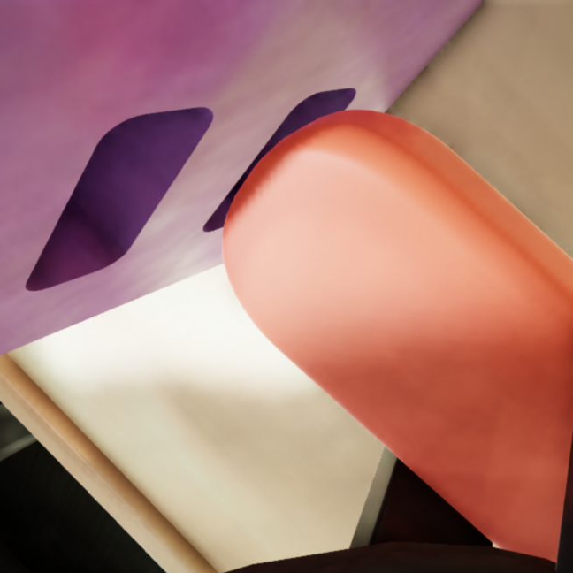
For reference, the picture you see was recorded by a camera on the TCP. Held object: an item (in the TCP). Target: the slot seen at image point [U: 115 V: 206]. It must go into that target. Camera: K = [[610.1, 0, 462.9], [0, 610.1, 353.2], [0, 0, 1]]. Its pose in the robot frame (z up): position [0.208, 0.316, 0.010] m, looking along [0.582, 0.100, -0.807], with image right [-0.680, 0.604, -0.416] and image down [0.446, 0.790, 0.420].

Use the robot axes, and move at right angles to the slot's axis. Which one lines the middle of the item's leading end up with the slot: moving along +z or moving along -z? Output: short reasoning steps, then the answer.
Move right ≈ -18.5 mm, along [-0.69, 0.00, -0.72]
Move to the far side ≈ 3.9 mm, along [0.72, 0.00, -0.69]
z: -18.5 × -0.72 + 3.9 × -0.69 = 10.6 mm
=> +z
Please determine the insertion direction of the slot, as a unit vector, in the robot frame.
[0.00, -1.00, 0.00]
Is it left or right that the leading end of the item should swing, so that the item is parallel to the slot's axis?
Right
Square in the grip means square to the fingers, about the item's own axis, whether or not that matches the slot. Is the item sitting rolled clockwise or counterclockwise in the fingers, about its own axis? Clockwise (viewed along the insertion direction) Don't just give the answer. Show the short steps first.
Across its leading end, its midline runs from [231, 215] to [298, 115]
Square in the fingers, that would run from [238, 210] to [291, 119]
So it's rolled about 11° clockwise
=> Clockwise
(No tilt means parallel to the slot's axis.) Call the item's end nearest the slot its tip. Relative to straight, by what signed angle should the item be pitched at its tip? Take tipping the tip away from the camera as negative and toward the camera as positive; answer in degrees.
-5°
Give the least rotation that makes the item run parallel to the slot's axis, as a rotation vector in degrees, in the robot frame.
[12, 0, -4]
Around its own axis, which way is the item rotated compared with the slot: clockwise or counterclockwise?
Clockwise
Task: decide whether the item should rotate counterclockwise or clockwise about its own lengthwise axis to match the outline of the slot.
Counterclockwise
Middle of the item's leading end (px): [263, 168]
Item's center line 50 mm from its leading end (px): [523, 403]
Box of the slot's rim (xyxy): [28, 107, 212, 290]
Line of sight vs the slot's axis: 68°
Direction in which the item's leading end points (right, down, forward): [-0.73, -0.65, -0.22]
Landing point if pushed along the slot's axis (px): [225, 120]
